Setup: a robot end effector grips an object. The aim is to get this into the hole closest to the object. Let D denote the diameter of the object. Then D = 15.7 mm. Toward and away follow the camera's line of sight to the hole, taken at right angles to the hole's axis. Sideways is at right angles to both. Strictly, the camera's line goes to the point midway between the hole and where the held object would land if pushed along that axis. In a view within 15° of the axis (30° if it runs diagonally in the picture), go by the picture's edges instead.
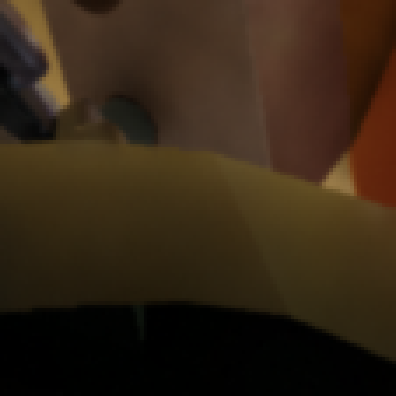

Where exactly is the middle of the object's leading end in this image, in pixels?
(128, 125)

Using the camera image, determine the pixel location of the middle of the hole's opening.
(127, 126)

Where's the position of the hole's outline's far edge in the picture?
(110, 141)

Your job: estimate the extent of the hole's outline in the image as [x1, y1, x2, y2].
[97, 93, 158, 157]

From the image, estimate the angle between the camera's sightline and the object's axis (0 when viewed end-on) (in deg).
46

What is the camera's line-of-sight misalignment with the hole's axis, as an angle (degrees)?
51

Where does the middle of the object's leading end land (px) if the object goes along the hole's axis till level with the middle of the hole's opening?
(131, 123)
